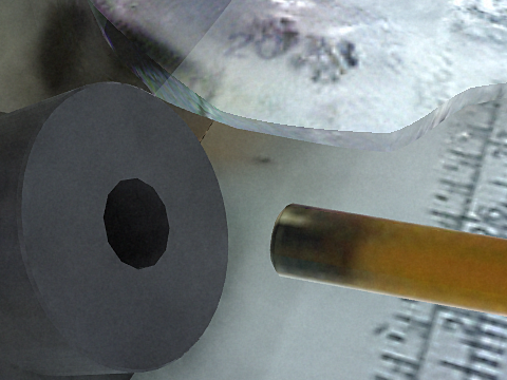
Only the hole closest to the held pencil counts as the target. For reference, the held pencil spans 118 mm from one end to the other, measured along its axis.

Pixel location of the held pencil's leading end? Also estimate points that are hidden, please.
(279, 238)
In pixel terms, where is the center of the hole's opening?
(137, 223)
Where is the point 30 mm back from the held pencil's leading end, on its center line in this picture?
(474, 271)
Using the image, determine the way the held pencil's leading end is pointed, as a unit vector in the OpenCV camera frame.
[-0.92, -0.14, 0.36]
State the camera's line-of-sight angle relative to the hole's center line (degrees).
46 deg
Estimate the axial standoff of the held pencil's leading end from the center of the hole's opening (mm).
23.8 mm
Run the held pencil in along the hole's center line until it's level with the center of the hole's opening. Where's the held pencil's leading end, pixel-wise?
(169, 255)
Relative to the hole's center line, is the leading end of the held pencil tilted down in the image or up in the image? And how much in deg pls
up, 19 deg
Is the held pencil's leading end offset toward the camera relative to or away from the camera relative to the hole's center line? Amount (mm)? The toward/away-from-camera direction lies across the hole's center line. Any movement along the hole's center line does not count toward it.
away, 6.4 mm
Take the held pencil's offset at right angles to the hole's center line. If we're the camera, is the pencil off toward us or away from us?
away from us
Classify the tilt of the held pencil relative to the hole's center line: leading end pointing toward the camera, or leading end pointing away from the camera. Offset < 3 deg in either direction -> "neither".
toward
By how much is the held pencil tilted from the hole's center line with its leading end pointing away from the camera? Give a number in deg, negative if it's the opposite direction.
-17
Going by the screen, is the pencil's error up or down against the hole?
The error is down on the screen.
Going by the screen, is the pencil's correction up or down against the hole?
The correction is up on the screen.
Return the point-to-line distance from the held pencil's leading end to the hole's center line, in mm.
9.1 mm
